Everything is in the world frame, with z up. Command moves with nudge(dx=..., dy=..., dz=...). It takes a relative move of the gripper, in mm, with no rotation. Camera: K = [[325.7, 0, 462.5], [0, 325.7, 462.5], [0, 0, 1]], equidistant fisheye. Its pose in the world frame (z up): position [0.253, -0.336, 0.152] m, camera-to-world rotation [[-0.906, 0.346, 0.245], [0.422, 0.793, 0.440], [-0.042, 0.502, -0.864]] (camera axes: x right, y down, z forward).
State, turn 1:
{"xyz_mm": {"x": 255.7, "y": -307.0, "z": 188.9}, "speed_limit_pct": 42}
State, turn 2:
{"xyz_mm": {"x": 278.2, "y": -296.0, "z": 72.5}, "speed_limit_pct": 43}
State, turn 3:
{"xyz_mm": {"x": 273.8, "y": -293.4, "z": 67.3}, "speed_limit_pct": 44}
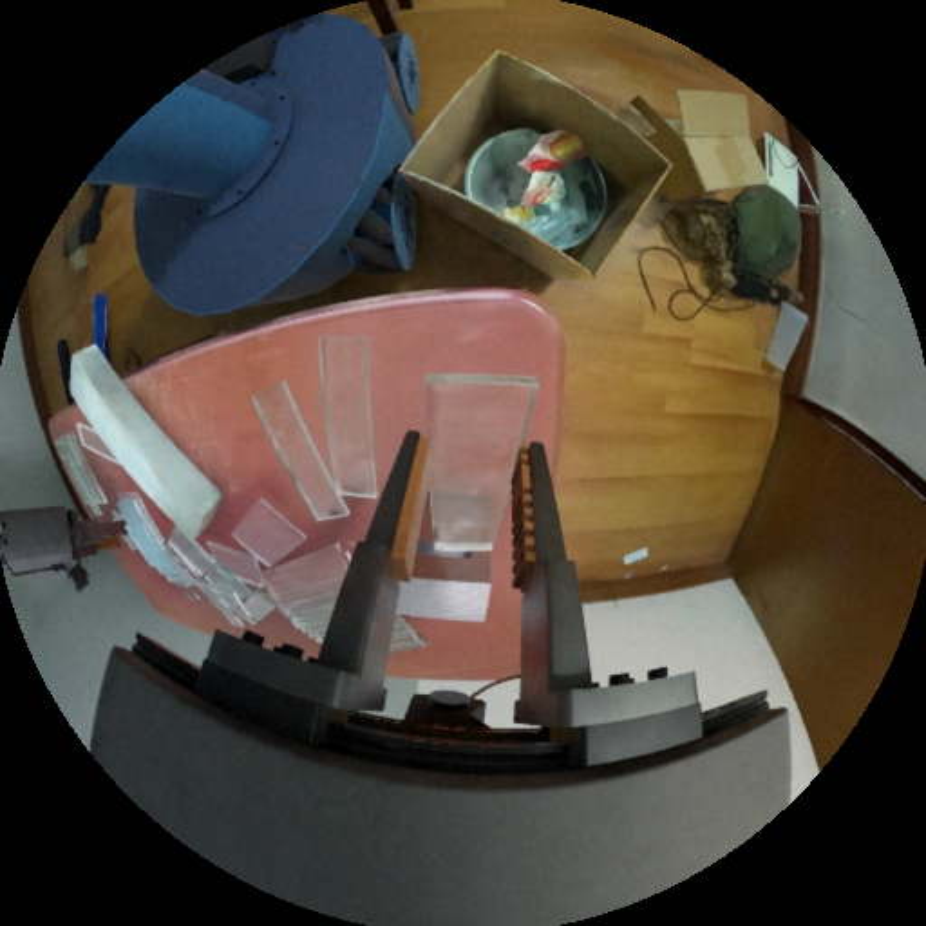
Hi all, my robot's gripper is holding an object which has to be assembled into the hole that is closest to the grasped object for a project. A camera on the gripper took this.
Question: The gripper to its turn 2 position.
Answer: nudge(dx=4.4, dy=-2.6, dz=5.2)
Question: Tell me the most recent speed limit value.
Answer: 44%
